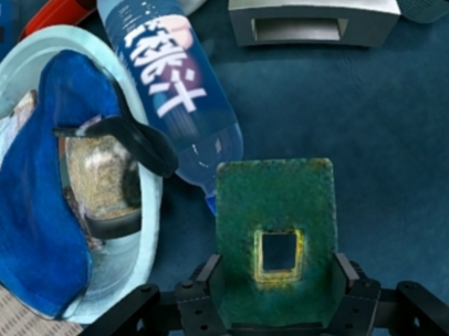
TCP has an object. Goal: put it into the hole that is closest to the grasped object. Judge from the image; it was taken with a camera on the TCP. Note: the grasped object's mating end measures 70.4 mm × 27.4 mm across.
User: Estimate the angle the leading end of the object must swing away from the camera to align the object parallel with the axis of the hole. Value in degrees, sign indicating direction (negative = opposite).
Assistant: -4

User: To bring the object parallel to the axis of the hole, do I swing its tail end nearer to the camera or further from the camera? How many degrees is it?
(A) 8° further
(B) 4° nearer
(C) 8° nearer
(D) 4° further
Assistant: D

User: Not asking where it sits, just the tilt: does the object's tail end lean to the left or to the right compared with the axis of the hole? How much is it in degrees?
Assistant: 0°

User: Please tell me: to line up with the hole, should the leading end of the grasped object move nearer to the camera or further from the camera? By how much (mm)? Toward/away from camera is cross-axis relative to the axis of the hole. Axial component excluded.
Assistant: 1.5 mm further

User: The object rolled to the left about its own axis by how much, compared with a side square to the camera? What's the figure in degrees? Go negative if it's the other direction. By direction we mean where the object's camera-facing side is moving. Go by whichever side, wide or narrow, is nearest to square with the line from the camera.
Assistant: +1

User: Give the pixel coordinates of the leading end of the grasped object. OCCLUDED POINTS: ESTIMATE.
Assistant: x=274, y=163

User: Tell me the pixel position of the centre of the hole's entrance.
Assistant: x=299, y=28

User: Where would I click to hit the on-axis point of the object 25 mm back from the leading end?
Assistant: x=276, y=203

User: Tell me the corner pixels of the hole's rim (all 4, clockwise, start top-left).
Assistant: x=251, y=19, x=348, y=19, x=341, y=40, x=254, y=40

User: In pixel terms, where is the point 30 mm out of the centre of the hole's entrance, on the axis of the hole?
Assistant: x=302, y=59

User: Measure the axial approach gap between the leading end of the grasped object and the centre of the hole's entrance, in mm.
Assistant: 107.4

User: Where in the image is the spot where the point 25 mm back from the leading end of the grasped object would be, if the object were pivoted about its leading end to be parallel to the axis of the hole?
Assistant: x=276, y=203

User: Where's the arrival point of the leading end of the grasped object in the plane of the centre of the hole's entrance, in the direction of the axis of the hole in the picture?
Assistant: x=269, y=29
